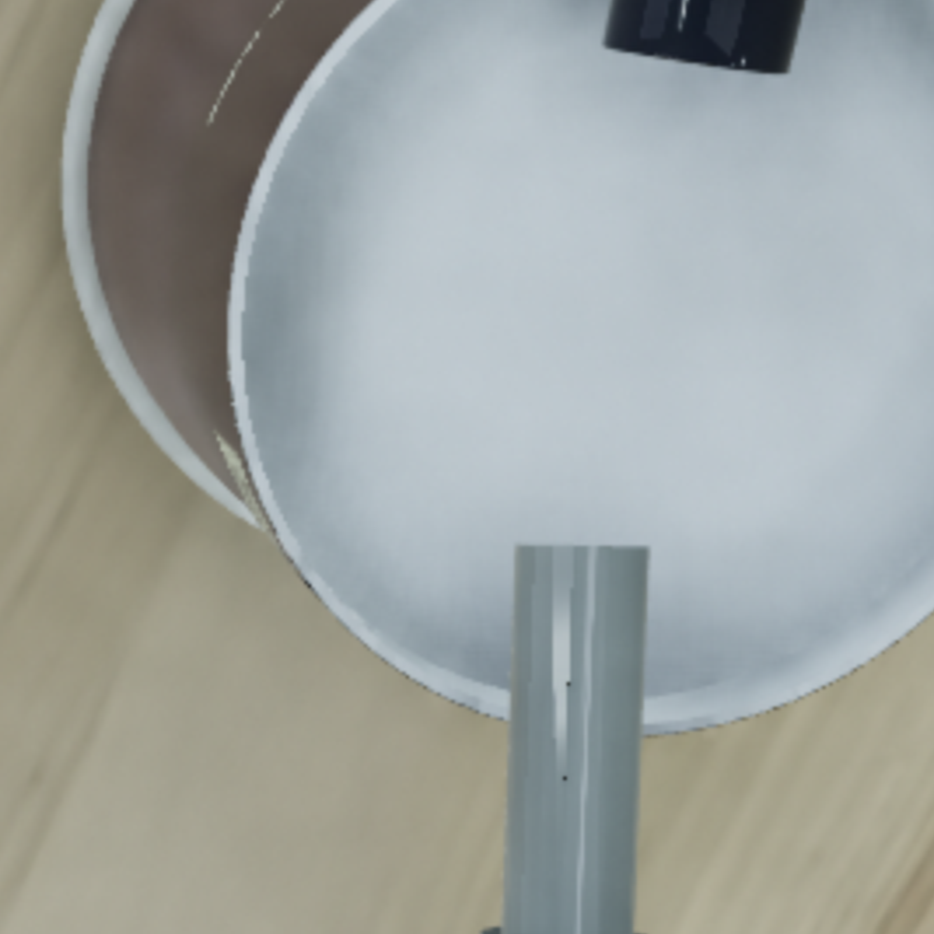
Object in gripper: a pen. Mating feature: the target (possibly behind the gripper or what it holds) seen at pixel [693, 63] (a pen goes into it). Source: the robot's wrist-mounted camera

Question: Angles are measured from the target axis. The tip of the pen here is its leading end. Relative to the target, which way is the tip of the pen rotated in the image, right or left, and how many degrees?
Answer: Left, 9.5 degrees
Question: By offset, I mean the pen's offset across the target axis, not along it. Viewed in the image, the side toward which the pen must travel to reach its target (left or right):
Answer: Right
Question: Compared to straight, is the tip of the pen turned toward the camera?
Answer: No
